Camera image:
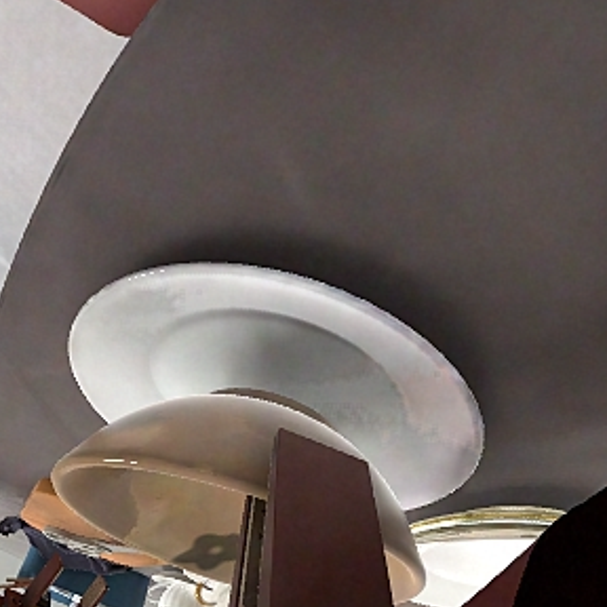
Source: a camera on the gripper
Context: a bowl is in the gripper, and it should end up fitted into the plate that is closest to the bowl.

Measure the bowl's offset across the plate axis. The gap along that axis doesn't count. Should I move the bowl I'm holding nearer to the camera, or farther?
I should move it farther.
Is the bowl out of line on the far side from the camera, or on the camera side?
On the camera side, 14.9 mm.
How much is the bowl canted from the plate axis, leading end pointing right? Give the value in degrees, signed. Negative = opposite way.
0
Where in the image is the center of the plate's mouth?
(264, 430)
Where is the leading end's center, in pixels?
(267, 433)
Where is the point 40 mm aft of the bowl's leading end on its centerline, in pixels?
(238, 530)
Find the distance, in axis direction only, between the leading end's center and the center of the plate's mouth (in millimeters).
8.5 mm
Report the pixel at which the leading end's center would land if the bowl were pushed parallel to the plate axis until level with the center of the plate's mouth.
(273, 414)
